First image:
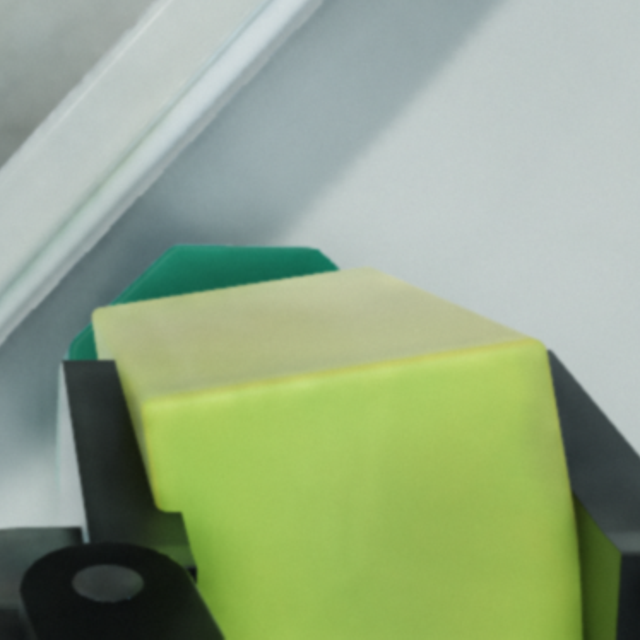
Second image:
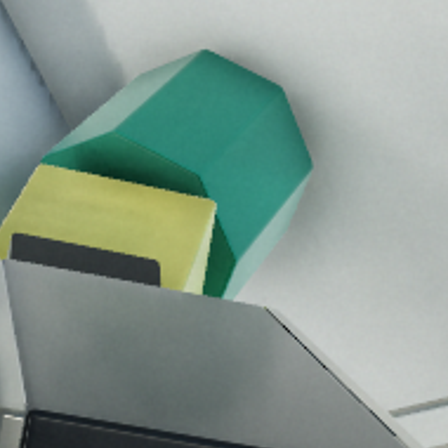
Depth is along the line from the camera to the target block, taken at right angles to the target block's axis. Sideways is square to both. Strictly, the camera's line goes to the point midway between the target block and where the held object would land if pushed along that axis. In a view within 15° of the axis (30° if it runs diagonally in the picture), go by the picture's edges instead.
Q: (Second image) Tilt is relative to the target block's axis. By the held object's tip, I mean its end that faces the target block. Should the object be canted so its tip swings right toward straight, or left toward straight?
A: Right
